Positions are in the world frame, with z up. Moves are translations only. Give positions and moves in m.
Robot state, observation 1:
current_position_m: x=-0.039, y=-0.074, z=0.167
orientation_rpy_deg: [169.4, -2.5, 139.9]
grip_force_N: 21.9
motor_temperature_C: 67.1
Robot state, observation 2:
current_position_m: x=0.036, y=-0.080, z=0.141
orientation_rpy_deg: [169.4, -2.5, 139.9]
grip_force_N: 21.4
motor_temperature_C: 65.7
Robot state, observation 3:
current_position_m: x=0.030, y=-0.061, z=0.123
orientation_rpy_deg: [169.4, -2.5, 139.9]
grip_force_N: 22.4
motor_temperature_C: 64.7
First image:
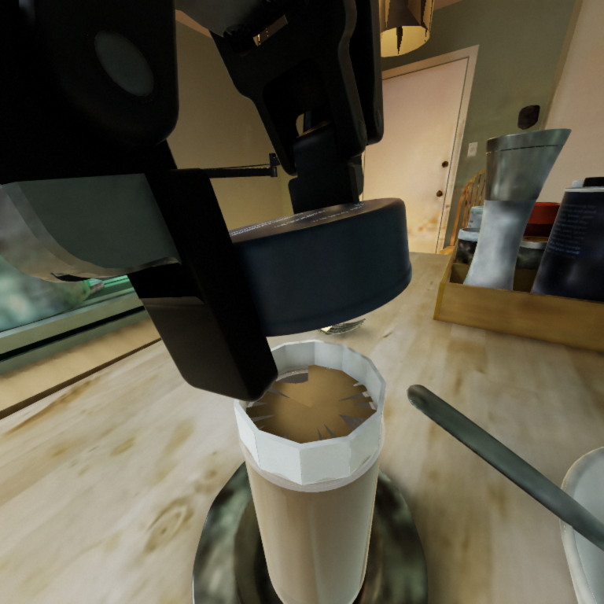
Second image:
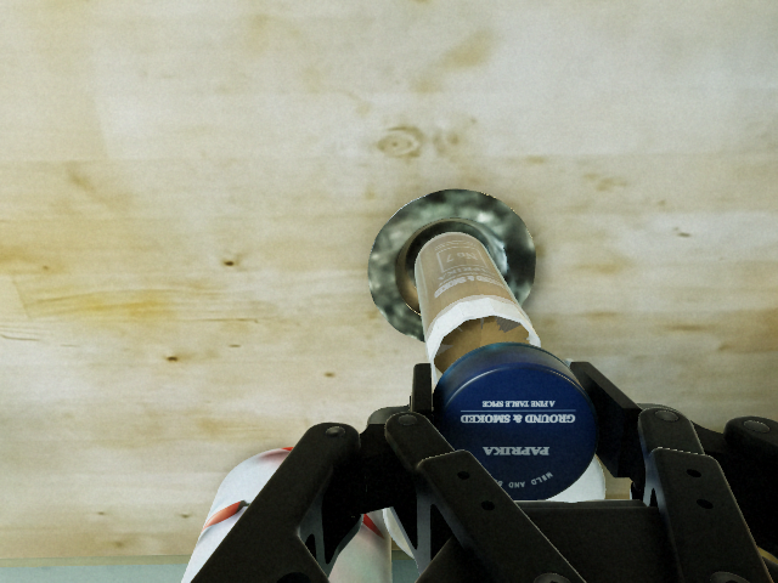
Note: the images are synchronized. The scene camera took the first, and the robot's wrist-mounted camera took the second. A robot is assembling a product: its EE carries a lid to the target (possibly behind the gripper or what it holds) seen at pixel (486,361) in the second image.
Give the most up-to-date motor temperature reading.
64.7 C
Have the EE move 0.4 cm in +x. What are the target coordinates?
x=0.034, y=-0.061, z=0.123
